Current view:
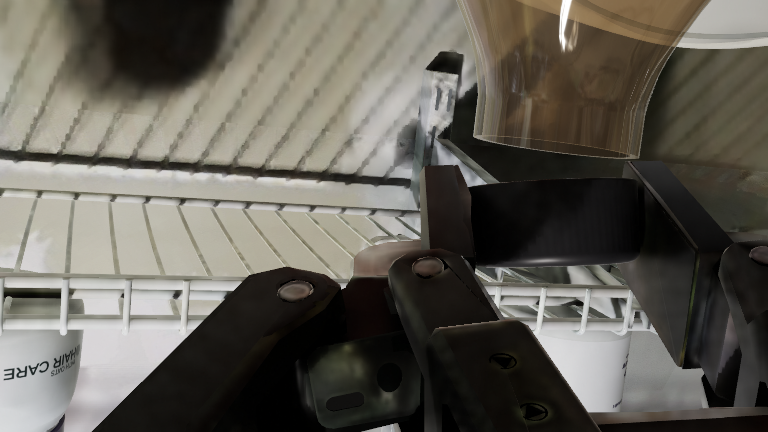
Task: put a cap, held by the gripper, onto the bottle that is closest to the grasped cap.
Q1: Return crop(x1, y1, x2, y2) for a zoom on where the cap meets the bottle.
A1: crop(400, 30, 680, 310)
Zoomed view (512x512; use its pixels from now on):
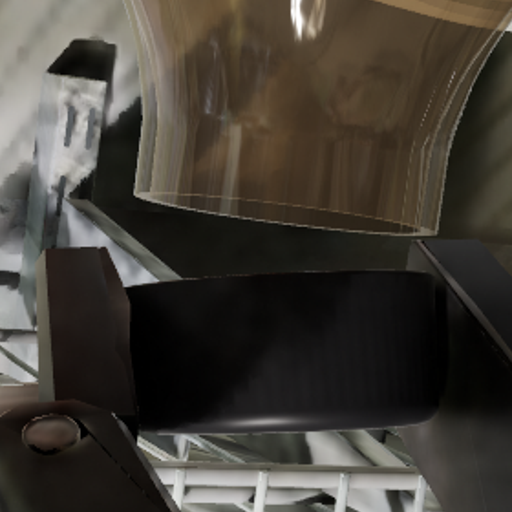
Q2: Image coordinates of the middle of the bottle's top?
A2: [283, 213]
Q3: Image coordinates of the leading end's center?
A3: [272, 281]
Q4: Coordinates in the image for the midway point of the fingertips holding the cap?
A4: [253, 319]
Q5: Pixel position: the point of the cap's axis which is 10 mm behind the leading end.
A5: [277, 385]
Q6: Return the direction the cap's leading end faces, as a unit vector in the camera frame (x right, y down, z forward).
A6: [-0.04, -1.00, 0.03]
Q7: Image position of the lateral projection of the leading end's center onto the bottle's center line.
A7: [271, 299]
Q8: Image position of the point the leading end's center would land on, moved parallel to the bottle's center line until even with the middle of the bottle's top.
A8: [284, 203]
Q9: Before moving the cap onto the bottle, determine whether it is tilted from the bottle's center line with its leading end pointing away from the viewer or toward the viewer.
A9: Away
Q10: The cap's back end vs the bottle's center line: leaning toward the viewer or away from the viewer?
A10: Toward
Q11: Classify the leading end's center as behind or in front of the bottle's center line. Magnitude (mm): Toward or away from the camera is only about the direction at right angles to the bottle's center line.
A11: Unclear from this view: probably between 6.0 mm behind and 16.0 mm behind. I'd look again from closer, or from another side.
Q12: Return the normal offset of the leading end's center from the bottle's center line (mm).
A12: 14.1
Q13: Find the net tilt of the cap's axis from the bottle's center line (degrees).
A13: 14
